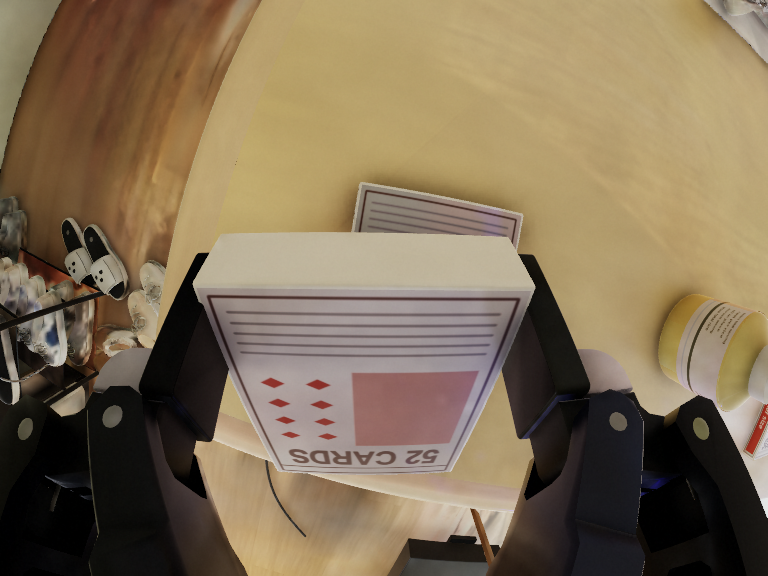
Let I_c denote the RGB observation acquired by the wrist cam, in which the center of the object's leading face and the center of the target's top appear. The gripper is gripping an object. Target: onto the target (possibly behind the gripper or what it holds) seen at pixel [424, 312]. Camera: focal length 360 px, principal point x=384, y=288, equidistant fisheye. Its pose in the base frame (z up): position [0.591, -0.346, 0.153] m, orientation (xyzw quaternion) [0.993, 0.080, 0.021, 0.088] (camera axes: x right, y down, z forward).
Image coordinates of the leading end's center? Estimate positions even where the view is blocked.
x=363, y=363
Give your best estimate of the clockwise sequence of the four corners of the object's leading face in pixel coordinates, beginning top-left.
x=220, y=232, x=509, y=235, x=445, y=431, x=282, y=430
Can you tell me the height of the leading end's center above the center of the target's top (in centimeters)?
3.47 cm
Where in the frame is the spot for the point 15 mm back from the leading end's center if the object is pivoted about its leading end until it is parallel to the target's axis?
x=362, y=385
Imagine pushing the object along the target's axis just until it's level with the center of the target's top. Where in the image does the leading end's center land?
x=366, y=329
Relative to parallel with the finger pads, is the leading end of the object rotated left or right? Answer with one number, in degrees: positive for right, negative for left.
0
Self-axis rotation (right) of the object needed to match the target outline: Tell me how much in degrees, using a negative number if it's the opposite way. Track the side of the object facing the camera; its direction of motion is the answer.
8
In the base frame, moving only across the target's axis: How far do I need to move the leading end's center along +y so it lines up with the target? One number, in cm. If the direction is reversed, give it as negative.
1.04
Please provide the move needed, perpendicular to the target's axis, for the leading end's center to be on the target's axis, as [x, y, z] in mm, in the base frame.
[21.3, 10.4, 0.0]
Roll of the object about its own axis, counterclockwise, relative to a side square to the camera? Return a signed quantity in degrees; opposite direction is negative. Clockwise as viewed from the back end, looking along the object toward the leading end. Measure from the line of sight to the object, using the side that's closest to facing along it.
0
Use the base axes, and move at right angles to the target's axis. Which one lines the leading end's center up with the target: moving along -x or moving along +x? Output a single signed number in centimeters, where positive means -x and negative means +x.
-2.13
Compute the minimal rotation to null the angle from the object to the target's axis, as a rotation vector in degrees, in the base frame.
[-29, -5, 0]
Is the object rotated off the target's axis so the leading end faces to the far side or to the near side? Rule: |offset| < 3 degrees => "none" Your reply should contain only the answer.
near side
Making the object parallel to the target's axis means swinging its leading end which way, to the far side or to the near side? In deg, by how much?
far side, 29 degrees
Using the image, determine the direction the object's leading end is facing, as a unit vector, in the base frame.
[-0.09, 0.48, -0.87]
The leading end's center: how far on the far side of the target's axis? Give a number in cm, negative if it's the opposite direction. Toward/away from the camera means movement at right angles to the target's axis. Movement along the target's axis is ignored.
0.18
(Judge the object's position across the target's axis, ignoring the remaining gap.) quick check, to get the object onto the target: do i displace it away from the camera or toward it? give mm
toward the camera, 1.8 mm
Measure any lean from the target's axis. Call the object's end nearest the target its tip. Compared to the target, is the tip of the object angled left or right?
Right.
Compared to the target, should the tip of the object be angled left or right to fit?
Left.
